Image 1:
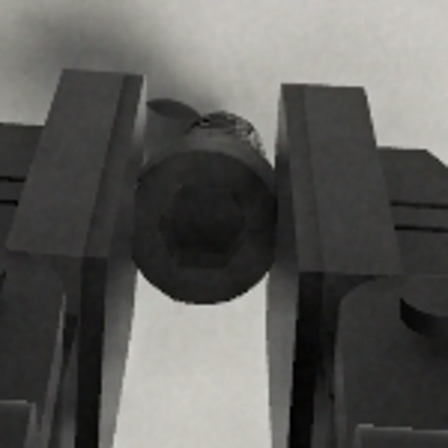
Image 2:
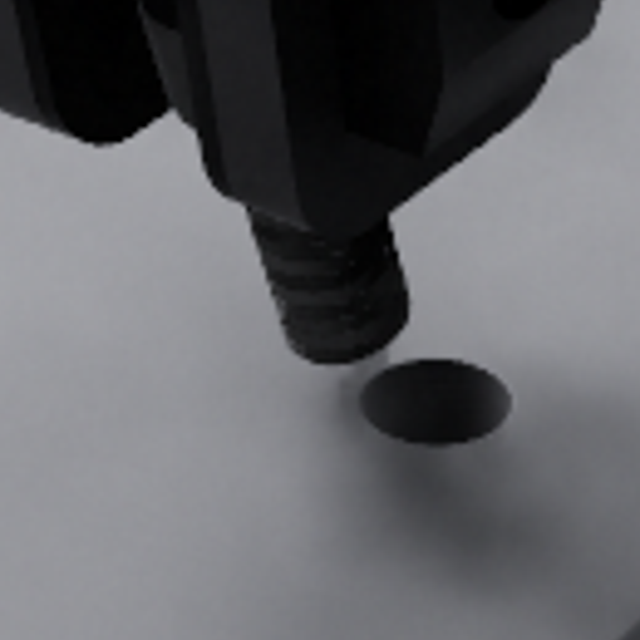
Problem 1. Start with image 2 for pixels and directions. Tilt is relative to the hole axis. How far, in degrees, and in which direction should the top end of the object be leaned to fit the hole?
11° to the right
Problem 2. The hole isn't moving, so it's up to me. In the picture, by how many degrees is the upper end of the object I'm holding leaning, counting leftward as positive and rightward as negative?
11°
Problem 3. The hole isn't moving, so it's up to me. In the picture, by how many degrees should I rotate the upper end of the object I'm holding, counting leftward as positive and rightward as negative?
-11°
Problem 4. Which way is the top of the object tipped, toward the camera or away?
toward
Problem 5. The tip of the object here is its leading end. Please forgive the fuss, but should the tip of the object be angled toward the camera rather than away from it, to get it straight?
Yes
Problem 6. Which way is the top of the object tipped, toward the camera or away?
toward
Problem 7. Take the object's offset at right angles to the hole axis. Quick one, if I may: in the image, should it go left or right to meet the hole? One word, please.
right
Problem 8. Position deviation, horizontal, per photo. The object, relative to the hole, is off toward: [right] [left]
Left
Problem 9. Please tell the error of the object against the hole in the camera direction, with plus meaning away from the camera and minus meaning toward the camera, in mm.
+3 mm
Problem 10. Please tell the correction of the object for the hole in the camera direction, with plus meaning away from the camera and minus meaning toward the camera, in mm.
-3 mm
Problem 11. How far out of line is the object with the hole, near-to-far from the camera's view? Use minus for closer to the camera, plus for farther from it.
+3 mm
